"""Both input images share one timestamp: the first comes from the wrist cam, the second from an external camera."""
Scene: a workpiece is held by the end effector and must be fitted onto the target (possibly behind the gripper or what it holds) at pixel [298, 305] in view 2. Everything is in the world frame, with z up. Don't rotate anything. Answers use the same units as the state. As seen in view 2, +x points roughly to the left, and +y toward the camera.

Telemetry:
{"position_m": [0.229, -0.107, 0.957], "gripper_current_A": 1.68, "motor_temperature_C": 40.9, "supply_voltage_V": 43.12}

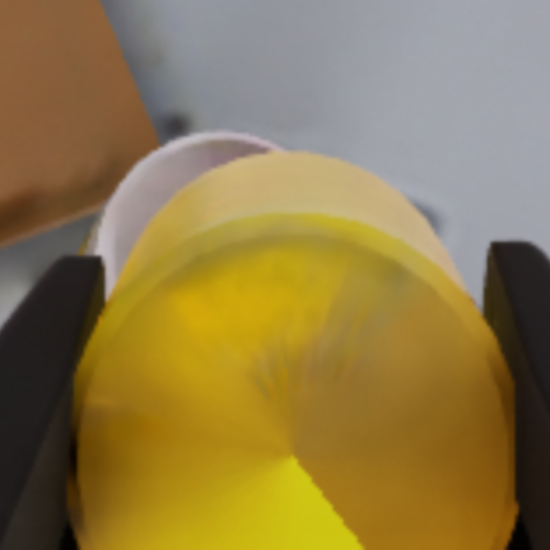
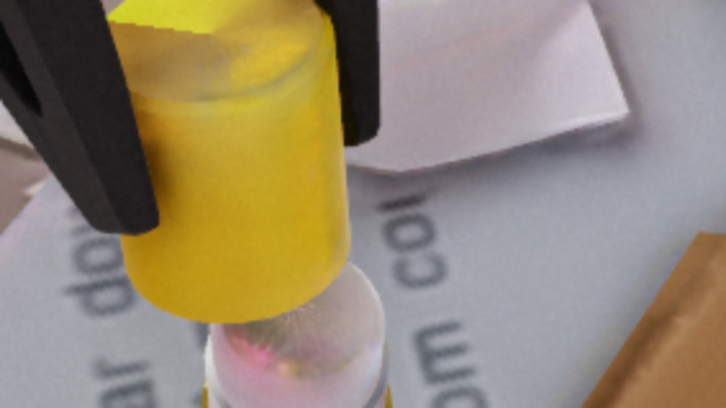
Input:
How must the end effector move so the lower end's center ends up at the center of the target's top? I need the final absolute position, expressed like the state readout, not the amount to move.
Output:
[0.223, -0.102, 0.950]

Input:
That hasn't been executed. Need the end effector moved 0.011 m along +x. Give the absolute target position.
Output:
[0.240, -0.107, 0.957]
